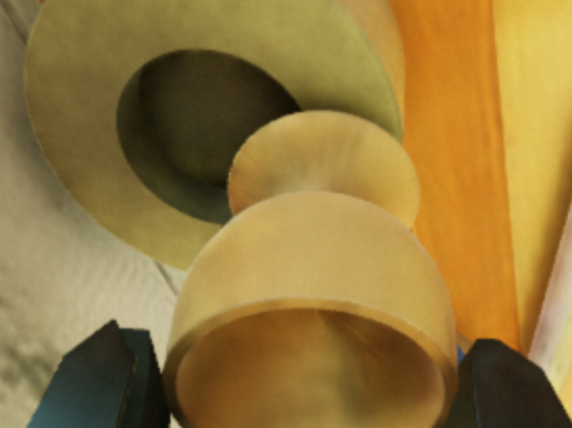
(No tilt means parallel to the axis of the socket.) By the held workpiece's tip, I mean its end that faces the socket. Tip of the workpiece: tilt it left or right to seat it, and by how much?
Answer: Right by 4°
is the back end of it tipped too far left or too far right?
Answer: right
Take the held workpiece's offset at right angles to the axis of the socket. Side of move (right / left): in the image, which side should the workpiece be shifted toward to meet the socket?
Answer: Left
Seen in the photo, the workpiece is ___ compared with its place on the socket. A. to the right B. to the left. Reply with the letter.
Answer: A
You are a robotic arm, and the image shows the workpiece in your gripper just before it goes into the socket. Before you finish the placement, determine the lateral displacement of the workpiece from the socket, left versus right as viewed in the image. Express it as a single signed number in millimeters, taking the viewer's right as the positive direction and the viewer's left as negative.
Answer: +26.1 mm
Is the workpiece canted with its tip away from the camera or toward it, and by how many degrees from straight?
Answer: Tip away from the camera, 2°
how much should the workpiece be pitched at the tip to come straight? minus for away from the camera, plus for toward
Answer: +2°
